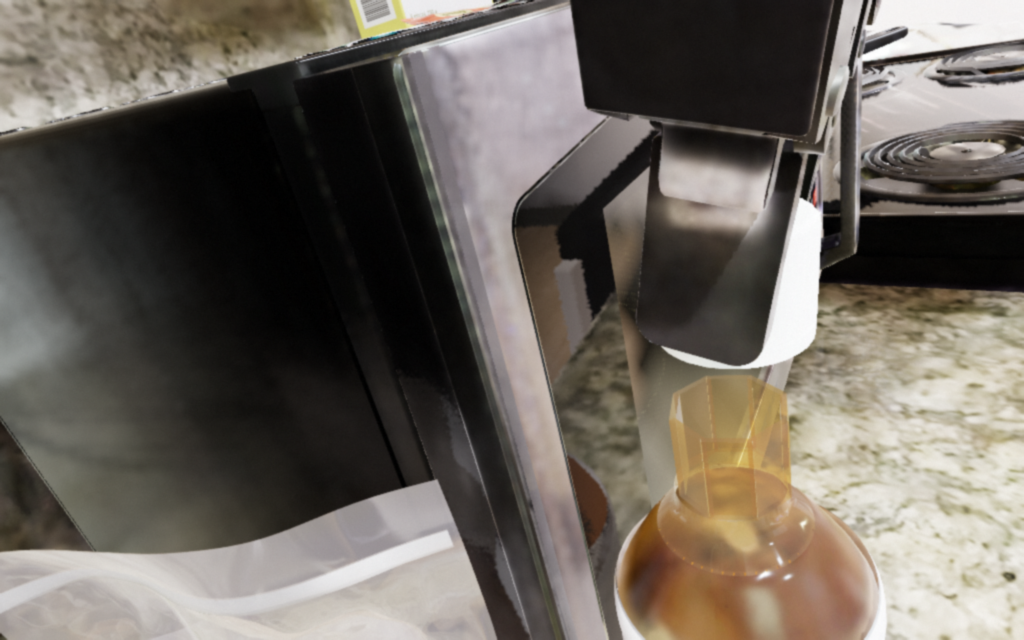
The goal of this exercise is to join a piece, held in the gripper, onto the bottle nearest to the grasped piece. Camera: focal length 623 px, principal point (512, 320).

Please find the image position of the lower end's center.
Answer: (732, 329)
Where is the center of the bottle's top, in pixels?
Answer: (727, 406)
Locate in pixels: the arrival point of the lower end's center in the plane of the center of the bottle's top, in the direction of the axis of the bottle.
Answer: (738, 403)
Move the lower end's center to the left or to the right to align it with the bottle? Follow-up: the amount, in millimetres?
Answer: Left, 2 mm
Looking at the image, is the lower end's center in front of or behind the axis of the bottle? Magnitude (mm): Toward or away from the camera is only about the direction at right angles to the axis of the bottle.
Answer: Behind, 1 mm
